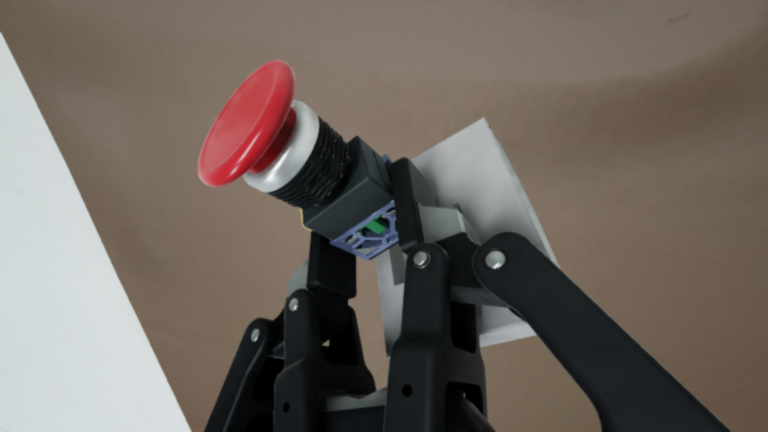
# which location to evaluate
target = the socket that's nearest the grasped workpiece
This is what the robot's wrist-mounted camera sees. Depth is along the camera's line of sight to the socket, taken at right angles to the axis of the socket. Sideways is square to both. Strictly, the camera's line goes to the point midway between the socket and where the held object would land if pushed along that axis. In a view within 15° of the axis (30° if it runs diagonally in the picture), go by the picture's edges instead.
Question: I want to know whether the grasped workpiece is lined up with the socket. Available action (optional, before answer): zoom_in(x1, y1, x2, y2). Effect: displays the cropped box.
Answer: zoom_in(110, 0, 510, 400)
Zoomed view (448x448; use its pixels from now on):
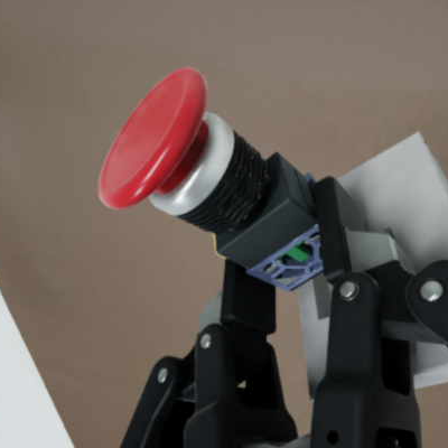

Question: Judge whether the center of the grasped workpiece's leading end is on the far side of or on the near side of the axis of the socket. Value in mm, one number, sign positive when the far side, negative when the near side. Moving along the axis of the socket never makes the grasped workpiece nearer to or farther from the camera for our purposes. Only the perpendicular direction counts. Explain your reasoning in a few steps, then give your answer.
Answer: Leading end at (318, 249), socket at (354, 273)
Gap along the axis ≈ 1.4 mm
Pushed straight in, it lands at (320, 250)
Its miss has a component of 40.4 px to the far side
Scale that way ≈ 2.03 px/mm
Offset = 40.4 / 2.03 = 19.9 mm
Answer: 19.9

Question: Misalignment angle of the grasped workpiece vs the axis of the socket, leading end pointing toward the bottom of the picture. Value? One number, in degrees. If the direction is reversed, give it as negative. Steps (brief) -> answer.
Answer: Leading end at (318, 249)
50 mm back along its center line: (225, 186)
If it were straight, that would be at (225, 187)
The difference has a component of 0.9 px toward the top of the picture
At about 3.34 px/mm, that's 0.9 / 3.34 = 0.3 mm
Its back end leans asin(0.3 / 50) = 0° that way
Answer: 0

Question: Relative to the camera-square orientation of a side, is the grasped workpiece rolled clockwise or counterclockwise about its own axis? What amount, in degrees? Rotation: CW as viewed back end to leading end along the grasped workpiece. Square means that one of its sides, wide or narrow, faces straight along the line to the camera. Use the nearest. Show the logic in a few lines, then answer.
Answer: Across its leading end, its midline runs from (286, 270) to (354, 226)
Square to the camera, that would run from (294, 285) to (342, 214)
So it's rolled about 30° clockwise
Answer: 30 deg clockwise

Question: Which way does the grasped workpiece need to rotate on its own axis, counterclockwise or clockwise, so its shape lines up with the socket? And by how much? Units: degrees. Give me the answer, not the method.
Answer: 8 deg clockwise

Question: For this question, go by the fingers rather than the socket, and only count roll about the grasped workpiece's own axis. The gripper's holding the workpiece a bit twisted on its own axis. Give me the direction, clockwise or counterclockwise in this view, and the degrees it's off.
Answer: Counterclockwise, 9°

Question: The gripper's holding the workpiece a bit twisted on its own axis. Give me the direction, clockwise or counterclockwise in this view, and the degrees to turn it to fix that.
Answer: Clockwise, 9°
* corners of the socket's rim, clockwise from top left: (310, 263), (390, 226), (409, 287), (318, 320)
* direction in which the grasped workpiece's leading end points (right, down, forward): [0.59, 0.39, 0.71]
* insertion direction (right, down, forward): [0.59, 0.39, 0.71]
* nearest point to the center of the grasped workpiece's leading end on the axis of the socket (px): (352, 272)
